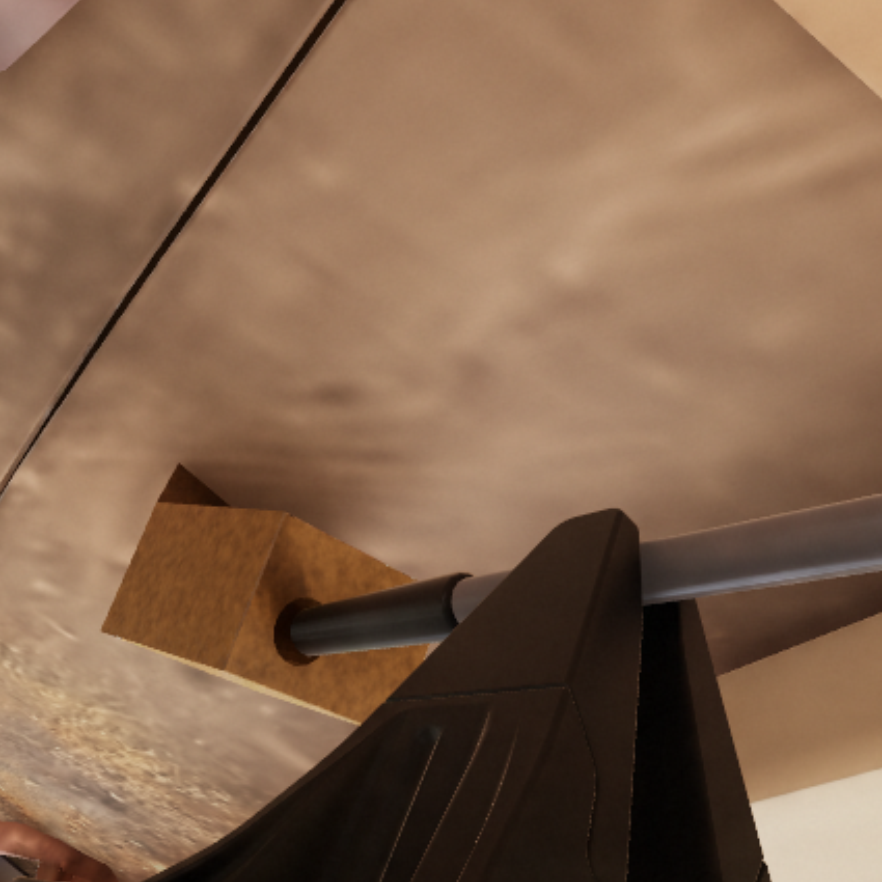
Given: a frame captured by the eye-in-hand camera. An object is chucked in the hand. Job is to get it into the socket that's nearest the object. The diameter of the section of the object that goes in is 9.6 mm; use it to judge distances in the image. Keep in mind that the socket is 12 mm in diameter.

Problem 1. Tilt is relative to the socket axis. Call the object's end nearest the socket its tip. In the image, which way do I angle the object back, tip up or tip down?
Tip up
